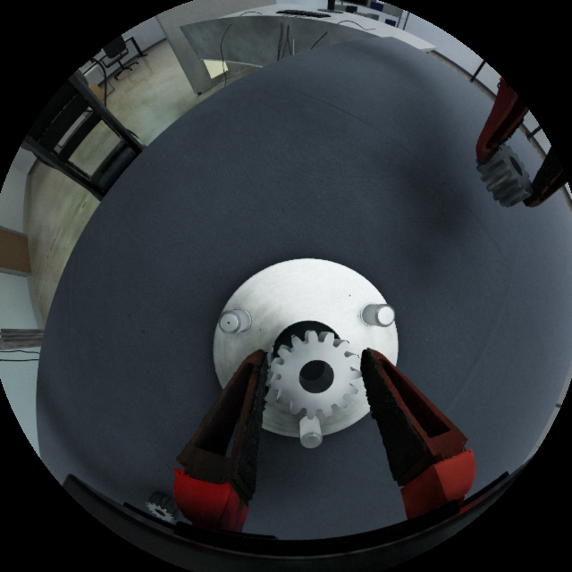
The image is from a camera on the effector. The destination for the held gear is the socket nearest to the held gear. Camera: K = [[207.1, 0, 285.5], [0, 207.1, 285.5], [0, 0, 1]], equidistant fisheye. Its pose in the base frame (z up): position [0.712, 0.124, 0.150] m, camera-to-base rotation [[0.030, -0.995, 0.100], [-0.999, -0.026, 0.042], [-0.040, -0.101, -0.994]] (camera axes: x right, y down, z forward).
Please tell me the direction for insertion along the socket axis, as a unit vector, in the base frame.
[0.00, 0.00, -1.00]

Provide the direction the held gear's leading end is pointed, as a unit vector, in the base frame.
[-0.12, 0.01, -0.99]

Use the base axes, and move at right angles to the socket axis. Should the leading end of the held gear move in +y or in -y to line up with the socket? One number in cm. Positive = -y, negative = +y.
+0.02

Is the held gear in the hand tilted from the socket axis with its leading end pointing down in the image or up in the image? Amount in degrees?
Down, 7°

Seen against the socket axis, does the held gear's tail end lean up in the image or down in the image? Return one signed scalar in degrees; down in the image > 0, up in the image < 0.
-7

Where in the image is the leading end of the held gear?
(311, 367)

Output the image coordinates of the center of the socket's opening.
(308, 356)

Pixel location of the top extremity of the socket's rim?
(308, 320)

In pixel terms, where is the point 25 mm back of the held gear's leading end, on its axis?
(316, 376)

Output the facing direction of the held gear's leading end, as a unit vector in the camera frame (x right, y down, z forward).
[0.02, 0.22, 0.98]

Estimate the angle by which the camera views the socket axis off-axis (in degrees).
14°

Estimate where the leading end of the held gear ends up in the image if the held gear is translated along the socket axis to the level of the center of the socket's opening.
(308, 356)

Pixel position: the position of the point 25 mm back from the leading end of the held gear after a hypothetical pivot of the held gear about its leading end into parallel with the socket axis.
(315, 383)
